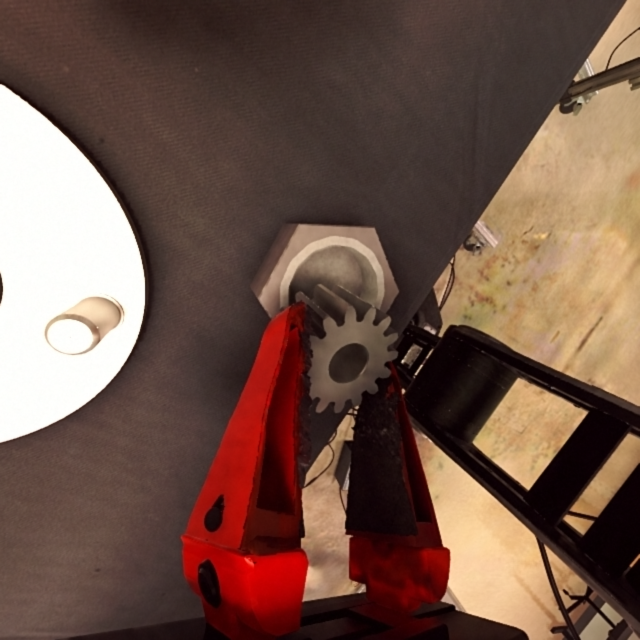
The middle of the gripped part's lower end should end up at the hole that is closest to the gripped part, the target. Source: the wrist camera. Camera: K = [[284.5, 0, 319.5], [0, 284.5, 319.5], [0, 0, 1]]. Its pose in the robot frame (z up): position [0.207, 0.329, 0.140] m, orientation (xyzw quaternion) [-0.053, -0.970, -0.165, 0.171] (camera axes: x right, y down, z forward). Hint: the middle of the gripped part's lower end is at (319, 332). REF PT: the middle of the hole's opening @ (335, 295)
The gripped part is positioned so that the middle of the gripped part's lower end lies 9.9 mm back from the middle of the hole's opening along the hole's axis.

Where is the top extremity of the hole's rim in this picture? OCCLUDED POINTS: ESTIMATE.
(336, 244)
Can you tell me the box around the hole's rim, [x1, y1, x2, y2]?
[288, 245, 377, 340]
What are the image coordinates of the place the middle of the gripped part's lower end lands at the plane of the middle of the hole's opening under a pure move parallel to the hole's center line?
(311, 325)
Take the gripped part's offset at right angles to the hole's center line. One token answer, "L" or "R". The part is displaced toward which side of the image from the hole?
L
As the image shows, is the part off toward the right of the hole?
No
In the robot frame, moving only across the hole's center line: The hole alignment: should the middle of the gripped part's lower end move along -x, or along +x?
-x
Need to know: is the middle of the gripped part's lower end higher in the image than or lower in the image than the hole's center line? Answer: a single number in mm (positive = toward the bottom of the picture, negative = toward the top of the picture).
12.7
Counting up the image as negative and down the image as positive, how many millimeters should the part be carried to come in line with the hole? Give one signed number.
-12.7 mm
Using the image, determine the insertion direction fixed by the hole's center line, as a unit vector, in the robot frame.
[0.00, 0.00, -1.00]
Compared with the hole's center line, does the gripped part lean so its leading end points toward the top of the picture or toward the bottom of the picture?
up
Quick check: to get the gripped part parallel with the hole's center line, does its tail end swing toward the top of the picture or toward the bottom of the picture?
up
